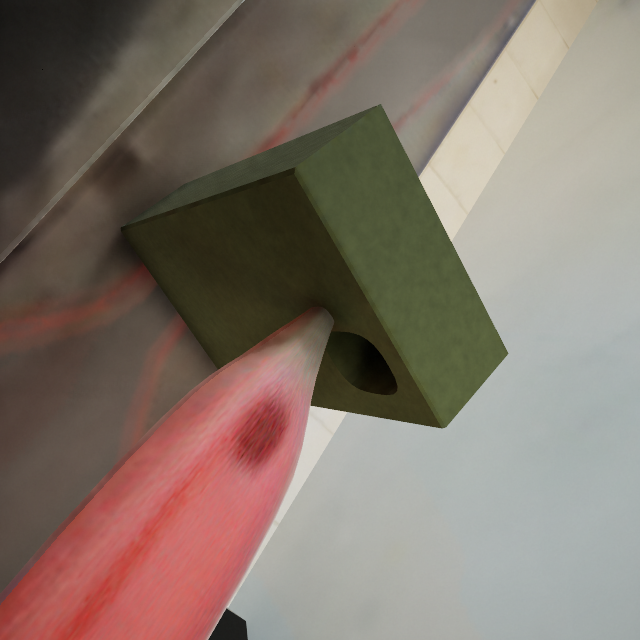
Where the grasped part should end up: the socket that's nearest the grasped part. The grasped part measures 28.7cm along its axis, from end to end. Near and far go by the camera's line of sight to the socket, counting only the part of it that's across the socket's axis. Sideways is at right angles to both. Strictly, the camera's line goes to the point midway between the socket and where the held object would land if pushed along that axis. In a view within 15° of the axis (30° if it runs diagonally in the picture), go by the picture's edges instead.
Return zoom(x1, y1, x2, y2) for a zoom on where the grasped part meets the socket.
zoom(160, 210, 460, 510)
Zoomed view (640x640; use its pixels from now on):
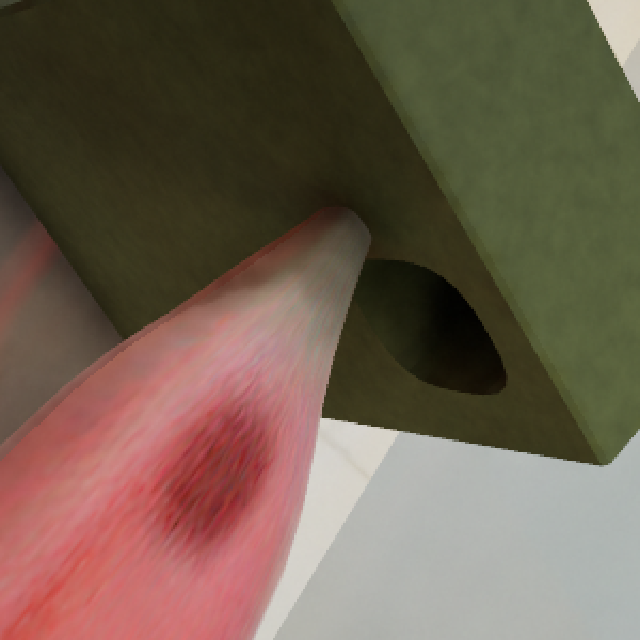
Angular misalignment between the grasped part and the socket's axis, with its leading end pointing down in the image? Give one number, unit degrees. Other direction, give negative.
-8
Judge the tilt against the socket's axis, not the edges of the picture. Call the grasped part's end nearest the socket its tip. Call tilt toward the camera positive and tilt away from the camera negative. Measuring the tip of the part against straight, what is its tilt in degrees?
-6°
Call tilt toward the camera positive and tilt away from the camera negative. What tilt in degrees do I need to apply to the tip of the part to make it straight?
+6°
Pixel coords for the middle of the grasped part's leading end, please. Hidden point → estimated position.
(345, 225)
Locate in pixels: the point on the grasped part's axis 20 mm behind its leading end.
(192, 419)
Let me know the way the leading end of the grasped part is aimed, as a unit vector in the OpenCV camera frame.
[0.51, -0.66, 0.55]
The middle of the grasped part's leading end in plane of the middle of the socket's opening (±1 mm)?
yes
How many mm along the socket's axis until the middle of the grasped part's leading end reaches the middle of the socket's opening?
0.5 mm
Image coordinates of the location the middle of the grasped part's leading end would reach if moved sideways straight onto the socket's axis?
(420, 331)
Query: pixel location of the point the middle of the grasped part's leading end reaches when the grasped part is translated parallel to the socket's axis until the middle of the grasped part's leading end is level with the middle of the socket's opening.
(349, 221)
